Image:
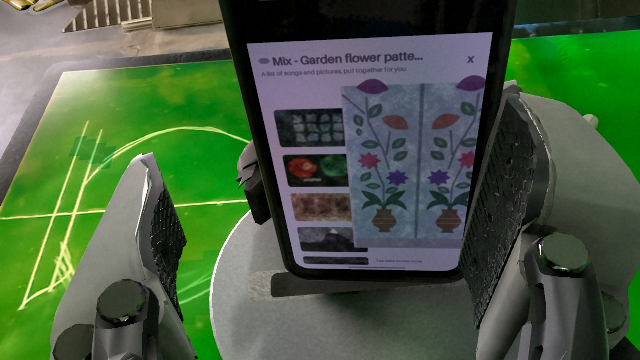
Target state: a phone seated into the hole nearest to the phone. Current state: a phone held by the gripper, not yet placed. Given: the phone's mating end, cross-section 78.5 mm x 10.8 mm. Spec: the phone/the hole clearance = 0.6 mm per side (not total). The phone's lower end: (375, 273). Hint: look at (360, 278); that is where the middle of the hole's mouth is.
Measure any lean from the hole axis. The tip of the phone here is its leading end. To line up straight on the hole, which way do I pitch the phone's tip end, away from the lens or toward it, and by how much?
Away from the lens, 5°
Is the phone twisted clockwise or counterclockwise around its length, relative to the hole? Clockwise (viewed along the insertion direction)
Clockwise
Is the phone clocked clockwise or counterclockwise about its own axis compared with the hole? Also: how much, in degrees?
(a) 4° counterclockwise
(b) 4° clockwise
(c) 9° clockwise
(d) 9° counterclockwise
c
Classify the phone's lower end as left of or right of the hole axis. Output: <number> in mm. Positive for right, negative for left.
+6
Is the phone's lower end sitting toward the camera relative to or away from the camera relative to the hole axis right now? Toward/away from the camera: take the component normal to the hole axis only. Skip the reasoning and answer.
Away
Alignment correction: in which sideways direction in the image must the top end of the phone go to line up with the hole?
Right
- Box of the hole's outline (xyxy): [270, 258, 454, 297]
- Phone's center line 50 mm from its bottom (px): (372, 193)
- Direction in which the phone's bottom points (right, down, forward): [0.10, 0.72, 0.68]
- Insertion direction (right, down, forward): [0.05, 0.66, 0.75]
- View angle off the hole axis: 30°
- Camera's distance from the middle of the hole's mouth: 22.4 cm
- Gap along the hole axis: 2 mm
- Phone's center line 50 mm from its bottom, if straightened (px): (380, 202)
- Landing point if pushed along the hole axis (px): (375, 276)
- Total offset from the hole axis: 6 mm
